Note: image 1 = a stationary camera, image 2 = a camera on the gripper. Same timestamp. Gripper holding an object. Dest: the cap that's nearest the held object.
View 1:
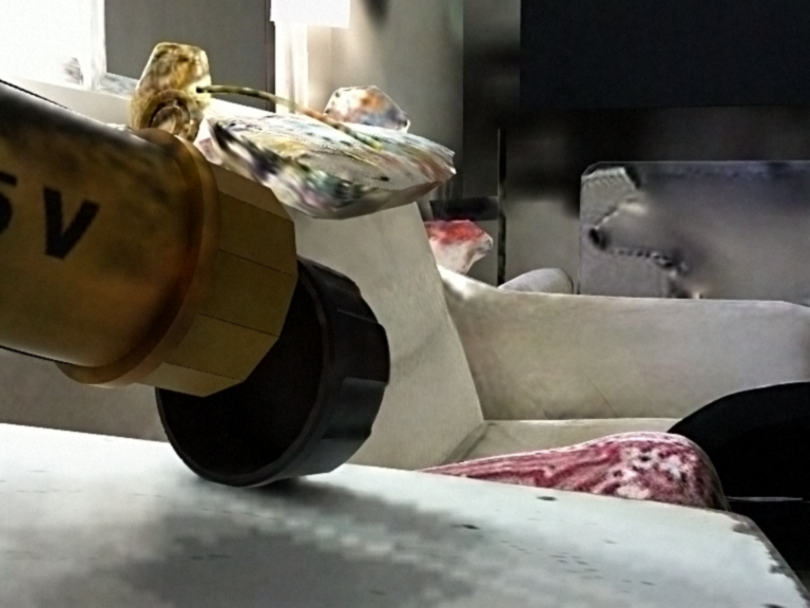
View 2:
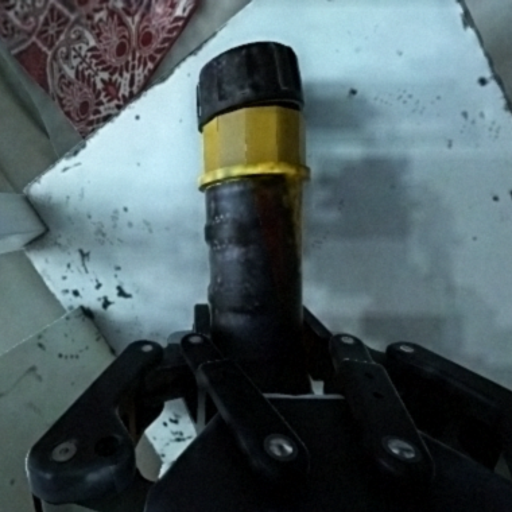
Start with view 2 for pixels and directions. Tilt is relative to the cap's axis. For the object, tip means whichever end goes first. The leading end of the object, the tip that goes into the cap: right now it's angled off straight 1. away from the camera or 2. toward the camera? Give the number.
1

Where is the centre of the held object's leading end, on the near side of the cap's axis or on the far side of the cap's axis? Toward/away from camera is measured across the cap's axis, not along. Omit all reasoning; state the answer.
near side

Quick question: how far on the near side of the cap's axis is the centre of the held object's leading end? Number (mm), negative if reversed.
15.1

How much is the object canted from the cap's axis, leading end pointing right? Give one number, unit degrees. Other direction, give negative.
5
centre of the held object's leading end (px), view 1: [219, 286]
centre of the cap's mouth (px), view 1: [236, 362]
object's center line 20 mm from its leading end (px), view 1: [141, 261]
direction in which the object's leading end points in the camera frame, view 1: [0.63, 0.23, 0.75]
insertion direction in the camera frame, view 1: [0.57, 0.14, 0.81]
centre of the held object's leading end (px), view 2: [251, 129]
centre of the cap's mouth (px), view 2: [249, 121]
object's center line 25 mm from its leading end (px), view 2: [252, 184]
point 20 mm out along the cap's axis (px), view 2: [254, 162]
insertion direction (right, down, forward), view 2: [-0.15, -0.98, -0.13]
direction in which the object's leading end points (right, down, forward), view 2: [-0.04, -1.00, -0.07]
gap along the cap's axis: 7.7 mm
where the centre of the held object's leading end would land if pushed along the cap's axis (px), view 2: [249, 111]
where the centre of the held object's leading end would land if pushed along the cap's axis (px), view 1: [245, 292]
